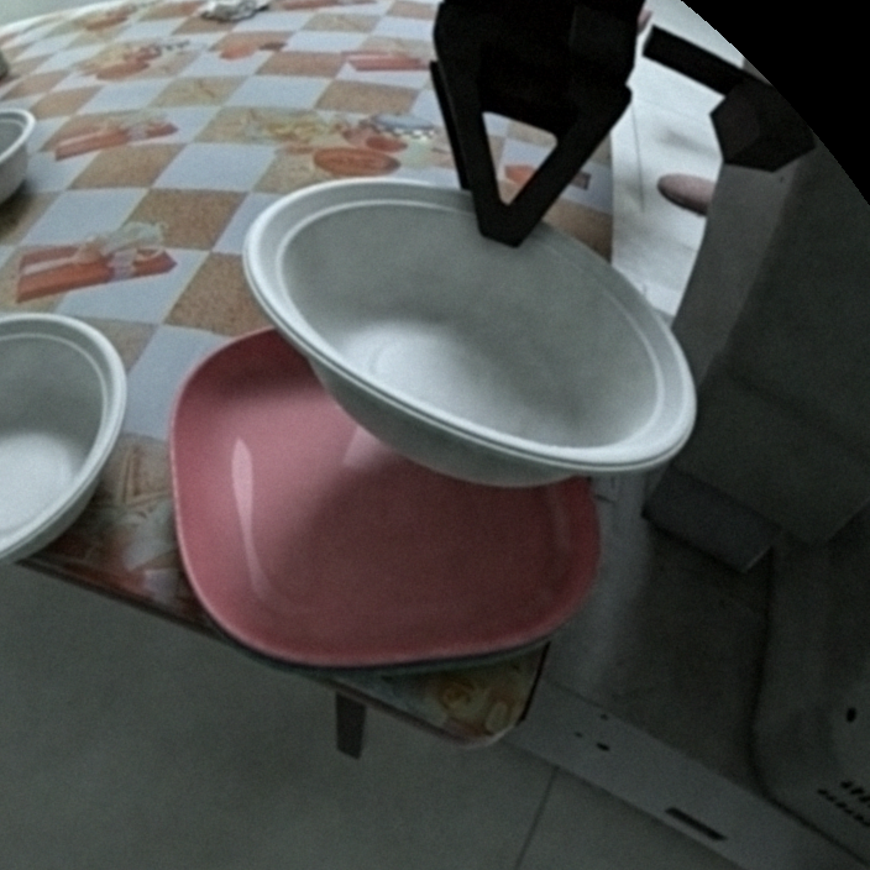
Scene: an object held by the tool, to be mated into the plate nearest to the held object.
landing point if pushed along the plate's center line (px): (449, 416)

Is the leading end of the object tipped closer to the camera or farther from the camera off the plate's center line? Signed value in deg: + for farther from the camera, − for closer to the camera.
-7

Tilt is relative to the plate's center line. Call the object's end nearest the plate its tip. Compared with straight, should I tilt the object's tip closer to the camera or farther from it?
Farther from the camera.
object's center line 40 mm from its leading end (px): (482, 291)

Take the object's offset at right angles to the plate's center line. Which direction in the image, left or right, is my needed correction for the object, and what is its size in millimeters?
Left, 23.1 mm
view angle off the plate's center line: 36 degrees

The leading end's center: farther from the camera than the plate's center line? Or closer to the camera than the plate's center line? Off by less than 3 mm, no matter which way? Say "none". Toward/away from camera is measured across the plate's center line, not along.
farther

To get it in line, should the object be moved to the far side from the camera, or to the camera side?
To the camera side, 21.9 mm.
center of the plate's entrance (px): (379, 455)
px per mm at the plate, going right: 3.0
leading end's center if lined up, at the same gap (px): (379, 426)
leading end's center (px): (452, 387)

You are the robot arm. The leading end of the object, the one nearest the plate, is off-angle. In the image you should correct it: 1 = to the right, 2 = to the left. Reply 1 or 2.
1
